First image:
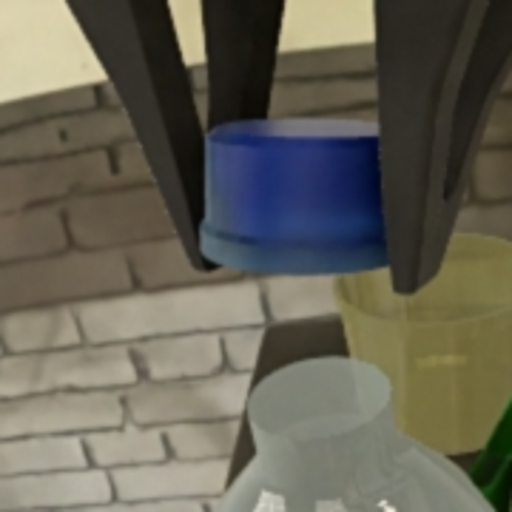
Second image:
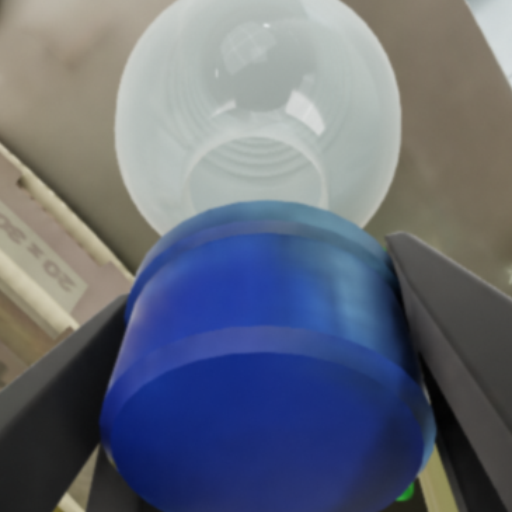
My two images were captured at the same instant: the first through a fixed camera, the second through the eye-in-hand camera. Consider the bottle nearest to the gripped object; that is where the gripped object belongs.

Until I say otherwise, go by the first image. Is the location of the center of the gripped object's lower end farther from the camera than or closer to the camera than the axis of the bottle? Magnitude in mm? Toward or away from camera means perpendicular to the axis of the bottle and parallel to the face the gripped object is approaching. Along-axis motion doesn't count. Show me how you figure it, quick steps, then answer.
The first image: leading end at (306, 245), bottle at (318, 395)
The second image: leading end at (267, 315), bottle at (254, 209)
Let g be the gap along the axis, d the offset away from the first image's camera, and s the offset to the right in the first image
s ≈ 2.2 mm
In the first image it looks 24.9 mm out along the axis: 0.84 g + 0.54 d = 24.9
In the second image it looks 2.1 mm across the axis (right is positive): 0.72 d - 0.69 s = 2.1
Solving: g = 26.4 mm, d = 5.0 mm
So: Farther, 5.0 mm

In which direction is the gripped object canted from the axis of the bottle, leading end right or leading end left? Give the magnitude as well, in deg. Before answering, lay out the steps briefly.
Leading end at (306, 245)
20 mm back along its center line: (309, 126)
If it were straight, that would be at (289, 131)
The difference has a component of 20.1 px right
At about 6.28 px/mm, that's 20.1 / 6.28 = 3.2 mm
Its back end leans asin(3.2 / 20) = 9° that way, so its leading end points left
So: Left, 9°

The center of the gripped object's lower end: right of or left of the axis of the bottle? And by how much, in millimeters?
Right, 2.2 mm

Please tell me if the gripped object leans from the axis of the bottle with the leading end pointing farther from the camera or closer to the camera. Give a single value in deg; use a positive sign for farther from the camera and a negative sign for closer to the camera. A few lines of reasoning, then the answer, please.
If it were straight, the gripped object would be seen about 67° from end-on
It's seen about 76° from end-on
Its back end leans 76 - 67 = 9° farther from the camera, so its leading end points closer to the camera
So: -9
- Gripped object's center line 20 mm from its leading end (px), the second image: (265, 459)
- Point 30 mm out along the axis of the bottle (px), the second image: (251, 294)
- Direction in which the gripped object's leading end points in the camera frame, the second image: [0.03, -0.54, 0.84]
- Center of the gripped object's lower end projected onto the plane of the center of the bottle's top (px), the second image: (265, 236)
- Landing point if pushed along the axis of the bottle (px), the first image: (327, 378)
